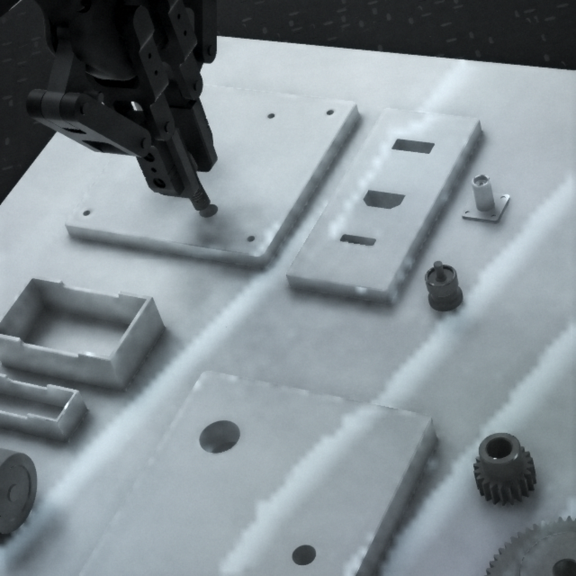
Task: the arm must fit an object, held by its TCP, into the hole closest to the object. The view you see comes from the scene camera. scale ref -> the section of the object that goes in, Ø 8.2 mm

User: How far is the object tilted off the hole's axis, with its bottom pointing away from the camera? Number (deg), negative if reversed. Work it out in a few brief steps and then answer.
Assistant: Bottom at (202, 205)
10 mm back along its center line: (194, 189)
If it were straight, that would be at (197, 189)
The difference has a component of 1.5 px away from the camera
At about 1.35 px/mm, that's 1.5 / 1.35 = 1.1 mm
Its top leans asin(1.1 / 10) = 6° that way, so its bottom points towards the camera
So: -6
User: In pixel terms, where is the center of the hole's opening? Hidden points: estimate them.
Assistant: (208, 210)
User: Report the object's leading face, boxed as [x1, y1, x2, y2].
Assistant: [194, 199, 210, 211]
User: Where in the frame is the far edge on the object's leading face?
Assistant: (201, 200)
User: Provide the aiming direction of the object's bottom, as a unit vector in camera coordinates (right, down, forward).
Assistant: [0.37, 0.71, 0.59]
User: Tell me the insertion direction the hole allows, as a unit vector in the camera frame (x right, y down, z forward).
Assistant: [0.23, 0.70, 0.68]
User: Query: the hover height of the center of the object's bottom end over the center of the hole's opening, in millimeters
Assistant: 3.3
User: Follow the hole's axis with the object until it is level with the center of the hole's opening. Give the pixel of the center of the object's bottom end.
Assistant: (204, 210)
